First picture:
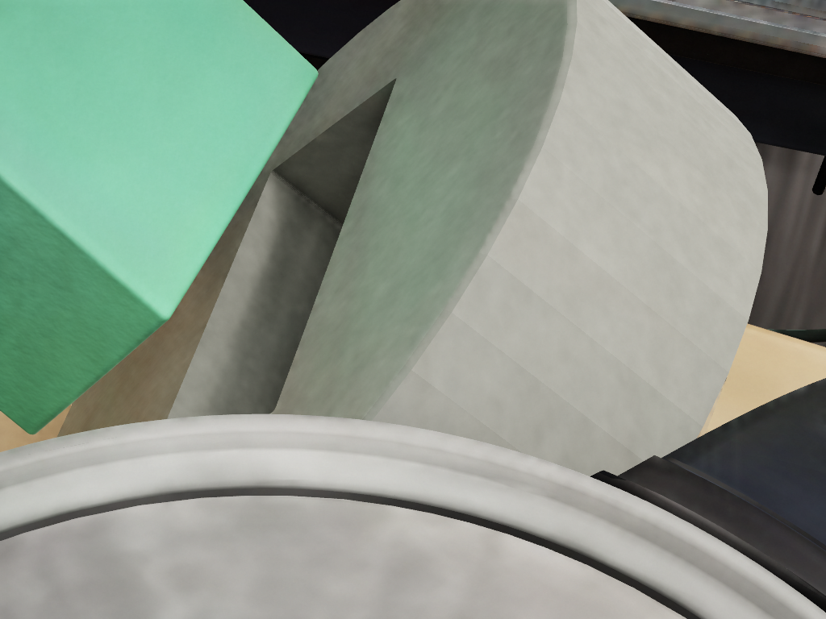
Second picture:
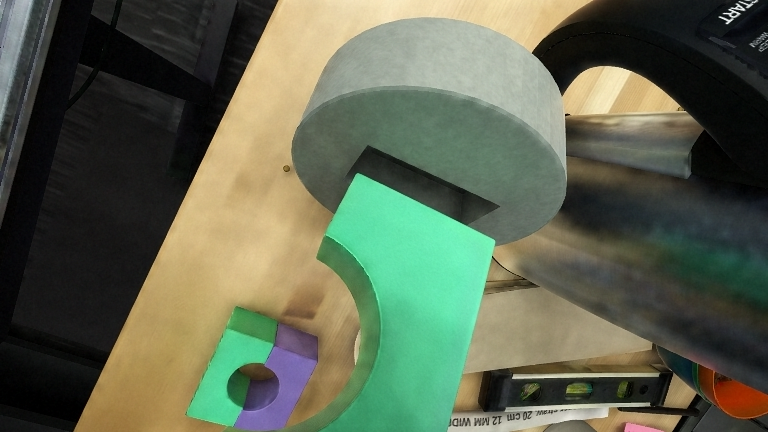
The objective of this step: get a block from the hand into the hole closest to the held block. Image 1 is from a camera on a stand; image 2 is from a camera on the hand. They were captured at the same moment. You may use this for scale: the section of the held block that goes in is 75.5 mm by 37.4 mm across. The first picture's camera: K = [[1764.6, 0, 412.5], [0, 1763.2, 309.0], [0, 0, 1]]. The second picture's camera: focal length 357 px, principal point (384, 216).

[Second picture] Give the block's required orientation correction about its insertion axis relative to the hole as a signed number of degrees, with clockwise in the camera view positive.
8°

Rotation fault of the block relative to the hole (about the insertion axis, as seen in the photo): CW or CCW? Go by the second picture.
CCW
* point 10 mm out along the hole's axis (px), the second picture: (415, 209)
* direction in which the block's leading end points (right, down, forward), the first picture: [0.72, 0.65, 0.25]

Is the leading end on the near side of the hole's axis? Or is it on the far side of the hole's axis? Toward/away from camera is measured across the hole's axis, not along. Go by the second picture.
far side

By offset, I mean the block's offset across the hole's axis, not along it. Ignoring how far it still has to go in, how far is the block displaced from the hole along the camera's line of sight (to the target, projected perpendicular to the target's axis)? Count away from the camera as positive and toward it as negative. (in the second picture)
+4.4 mm
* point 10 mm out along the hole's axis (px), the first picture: (225, 241)
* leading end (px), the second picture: (414, 220)
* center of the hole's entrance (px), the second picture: (419, 193)
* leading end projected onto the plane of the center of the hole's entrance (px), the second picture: (419, 197)

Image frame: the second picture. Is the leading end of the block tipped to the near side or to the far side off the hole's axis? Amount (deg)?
1° to the far side
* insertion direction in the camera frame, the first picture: [0.74, 0.57, 0.37]
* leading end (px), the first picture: (187, 245)
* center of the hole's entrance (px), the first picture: (272, 276)

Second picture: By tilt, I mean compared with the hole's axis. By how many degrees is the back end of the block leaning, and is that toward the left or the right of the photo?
9°, toward the left.

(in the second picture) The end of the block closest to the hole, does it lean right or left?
It leans right.
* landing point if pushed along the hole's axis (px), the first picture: (255, 294)
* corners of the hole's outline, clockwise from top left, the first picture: (271, 171), (399, 74), (274, 410), (135, 494)
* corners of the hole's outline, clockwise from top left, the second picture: (367, 144), (501, 206), (458, 230), (342, 180)
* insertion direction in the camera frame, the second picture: [0.22, -0.86, 0.47]
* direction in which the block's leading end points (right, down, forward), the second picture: [0.36, -0.81, 0.47]
